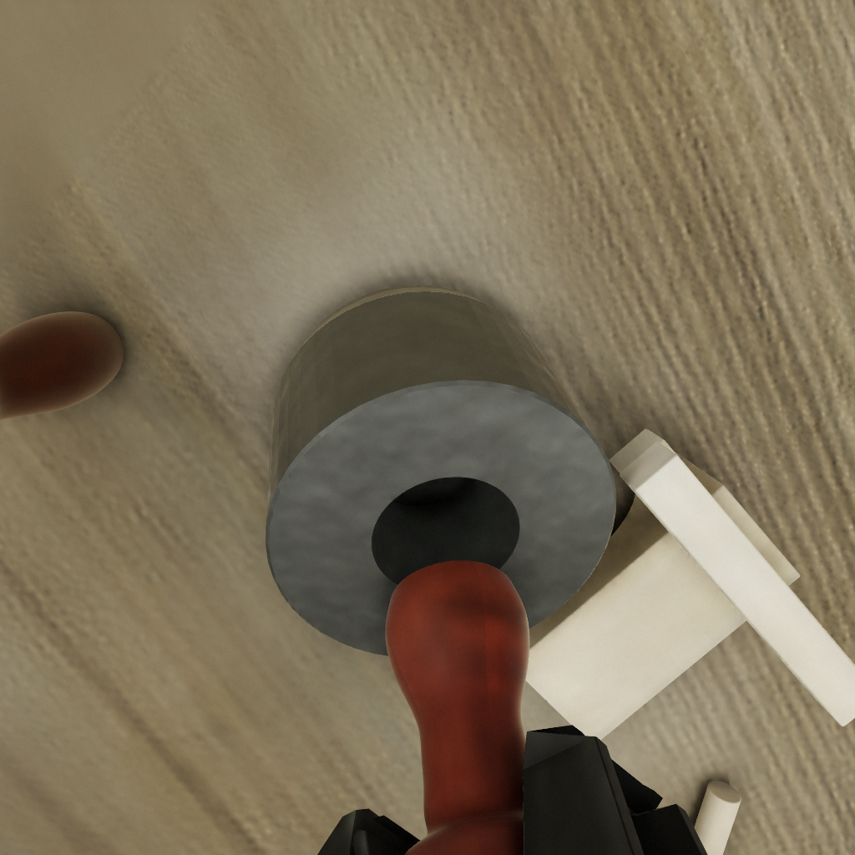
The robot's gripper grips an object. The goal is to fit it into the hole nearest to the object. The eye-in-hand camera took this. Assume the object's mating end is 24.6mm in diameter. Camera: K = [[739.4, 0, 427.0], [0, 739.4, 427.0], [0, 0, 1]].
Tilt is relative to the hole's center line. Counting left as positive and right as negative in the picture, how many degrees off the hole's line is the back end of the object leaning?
5°
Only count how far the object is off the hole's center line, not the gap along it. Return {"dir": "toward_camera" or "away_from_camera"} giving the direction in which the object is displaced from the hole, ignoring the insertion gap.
{"dir": "away_from_camera"}
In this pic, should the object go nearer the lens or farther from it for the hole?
Nearer
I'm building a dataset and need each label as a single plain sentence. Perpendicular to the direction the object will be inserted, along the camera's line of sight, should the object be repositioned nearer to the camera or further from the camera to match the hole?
It should be repositioned nearer to the camera.
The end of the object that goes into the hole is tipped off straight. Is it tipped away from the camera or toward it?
toward
